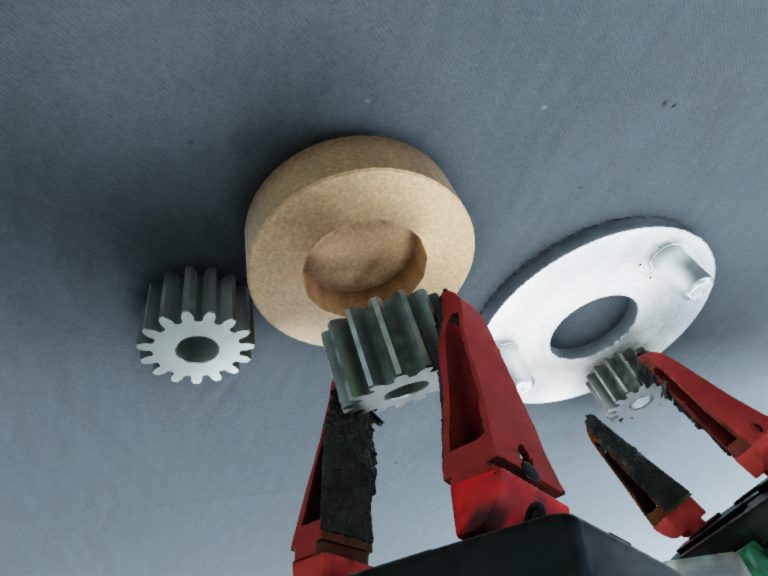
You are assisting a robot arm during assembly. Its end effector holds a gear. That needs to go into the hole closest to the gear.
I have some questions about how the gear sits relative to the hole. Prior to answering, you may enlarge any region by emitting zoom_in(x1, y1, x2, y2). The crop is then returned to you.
zoom_in(200, 140, 480, 420)
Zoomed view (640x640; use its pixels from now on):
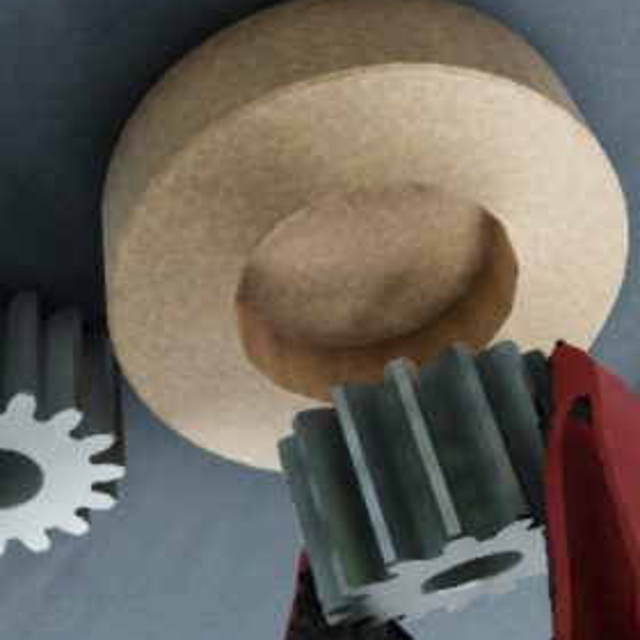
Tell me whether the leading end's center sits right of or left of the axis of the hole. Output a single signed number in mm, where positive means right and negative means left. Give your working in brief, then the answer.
Leading end at [415, 411], hole at [379, 301]
Gap along the axis ≈ 25.0 mm
Pushed straight in, it lands at [380, 302]
Its miss has a component of 1.3 px right
Scale that way ≈ 6.13 px/mm
Offset = 1.3 / 6.13 = 0.2 mm
Final answer: 0.2
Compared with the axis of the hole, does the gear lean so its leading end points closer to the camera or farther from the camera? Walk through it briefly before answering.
If it were straight, the gear would be seen about 49° from end-on
It's seen about 69° from end-on
Its tail end leans 69 - 49 = 20° farther from the camera, so its leading end points closer to the camera
Final answer: Closer
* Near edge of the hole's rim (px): [343, 189]
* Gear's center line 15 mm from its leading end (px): [447, 505]
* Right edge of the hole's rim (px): [518, 258]
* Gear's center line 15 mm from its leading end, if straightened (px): [439, 489]
